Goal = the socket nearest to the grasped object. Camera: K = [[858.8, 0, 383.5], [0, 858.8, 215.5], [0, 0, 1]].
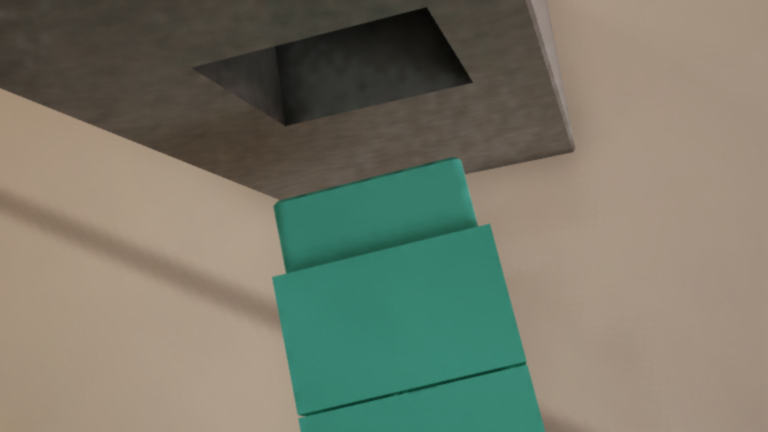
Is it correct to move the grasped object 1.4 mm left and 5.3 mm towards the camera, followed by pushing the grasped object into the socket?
Not yet. Tilt the grasped object's rear end 4° left and 6° away from the camera, pivoting on its leading end. Twist it 10° counterclockwise, as seen from its rear end. Then make that move, and slide it straight in.

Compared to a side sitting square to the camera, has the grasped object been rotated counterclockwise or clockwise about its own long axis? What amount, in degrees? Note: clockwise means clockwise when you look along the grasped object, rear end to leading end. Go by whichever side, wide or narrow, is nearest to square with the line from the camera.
Counterclockwise, 4°
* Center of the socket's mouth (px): [345, 75]
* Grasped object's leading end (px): [377, 204]
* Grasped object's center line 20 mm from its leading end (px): [420, 392]
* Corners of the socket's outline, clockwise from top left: [190, 67], [426, 7], [473, 82], [285, 126]
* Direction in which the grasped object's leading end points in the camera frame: [-0.21, -0.94, 0.28]
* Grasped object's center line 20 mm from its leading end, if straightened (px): [405, 395]
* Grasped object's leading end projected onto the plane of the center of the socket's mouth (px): [360, 90]
